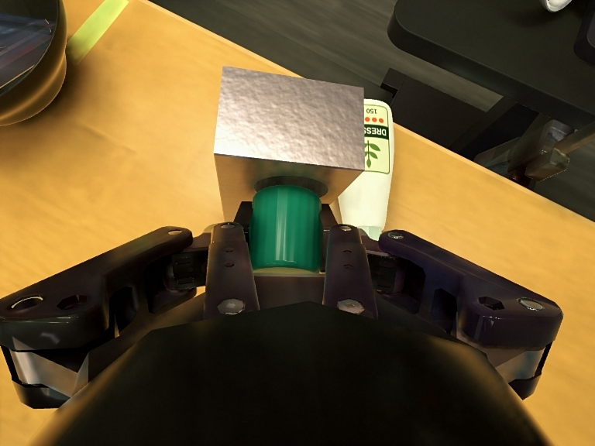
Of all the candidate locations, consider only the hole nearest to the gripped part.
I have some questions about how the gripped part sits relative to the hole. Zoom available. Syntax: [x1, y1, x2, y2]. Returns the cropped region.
[190, 120, 350, 280]
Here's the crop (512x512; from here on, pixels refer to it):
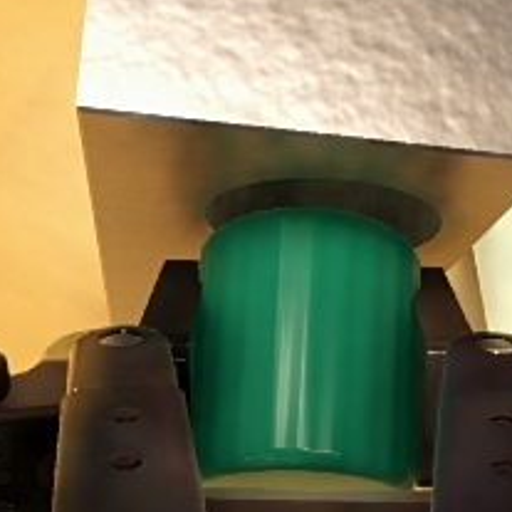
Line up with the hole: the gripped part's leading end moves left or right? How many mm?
2 mm right
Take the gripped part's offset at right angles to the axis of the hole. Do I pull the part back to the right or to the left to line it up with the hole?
right
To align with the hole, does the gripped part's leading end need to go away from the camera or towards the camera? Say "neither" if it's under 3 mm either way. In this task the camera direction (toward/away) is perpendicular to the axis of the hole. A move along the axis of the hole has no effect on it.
neither
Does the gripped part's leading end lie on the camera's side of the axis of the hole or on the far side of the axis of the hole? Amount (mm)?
1 mm to the far side
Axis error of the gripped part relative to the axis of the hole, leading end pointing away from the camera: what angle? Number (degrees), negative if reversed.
9
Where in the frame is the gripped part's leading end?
(311, 256)
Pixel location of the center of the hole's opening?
(323, 223)
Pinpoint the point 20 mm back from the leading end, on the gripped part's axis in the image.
(305, 375)
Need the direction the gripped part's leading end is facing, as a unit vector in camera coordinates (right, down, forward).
[0.03, -0.92, 0.38]
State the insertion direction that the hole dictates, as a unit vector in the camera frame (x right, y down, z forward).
[0.04, -0.97, 0.24]
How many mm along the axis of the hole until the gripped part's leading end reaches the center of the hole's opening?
5 mm
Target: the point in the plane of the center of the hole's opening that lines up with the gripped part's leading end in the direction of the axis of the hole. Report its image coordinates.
(312, 225)
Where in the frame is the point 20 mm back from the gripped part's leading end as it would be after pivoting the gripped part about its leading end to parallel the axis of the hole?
(305, 381)
